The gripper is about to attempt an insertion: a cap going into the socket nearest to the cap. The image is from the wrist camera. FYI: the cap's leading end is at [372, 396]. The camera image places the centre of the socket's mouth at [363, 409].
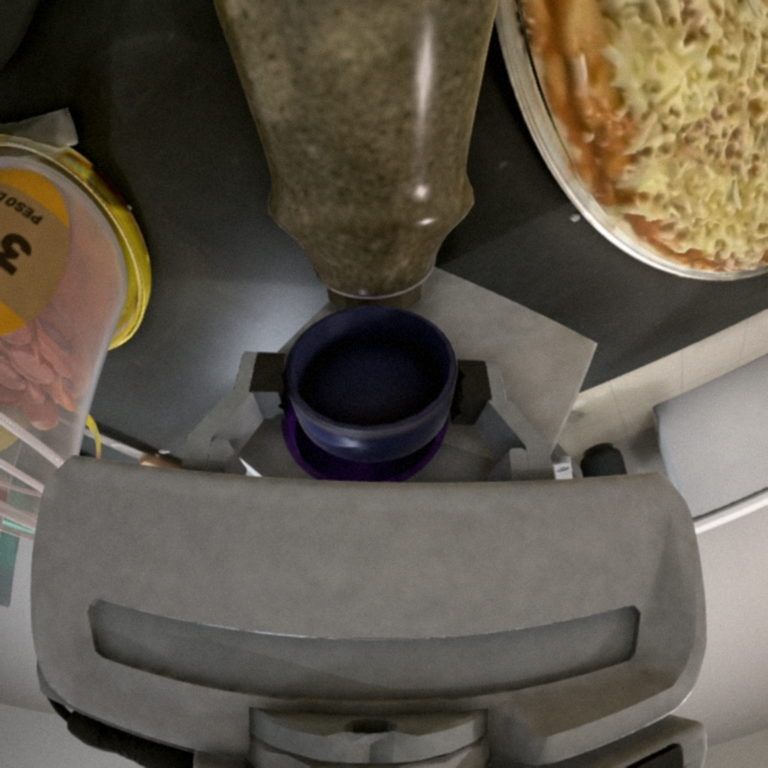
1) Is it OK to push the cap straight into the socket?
No. Swing the cap's back end 2° left and 6° towards the camera, pivoting on its leading end. Move the cap 4.3 mm left and 1.5 mm away from the camera. Then slide it straight in.
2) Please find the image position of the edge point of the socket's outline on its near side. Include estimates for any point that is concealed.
[375, 482]
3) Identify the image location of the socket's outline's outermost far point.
[354, 349]
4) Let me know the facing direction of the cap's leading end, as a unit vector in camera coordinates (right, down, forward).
[0.02, 0.63, 0.77]
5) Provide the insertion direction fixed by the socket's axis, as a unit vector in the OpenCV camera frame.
[0.05, 0.54, 0.84]
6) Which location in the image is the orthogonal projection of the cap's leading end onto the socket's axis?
[360, 394]
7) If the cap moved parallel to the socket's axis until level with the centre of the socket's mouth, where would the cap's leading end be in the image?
[374, 411]
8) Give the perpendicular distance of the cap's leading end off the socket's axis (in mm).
4.5
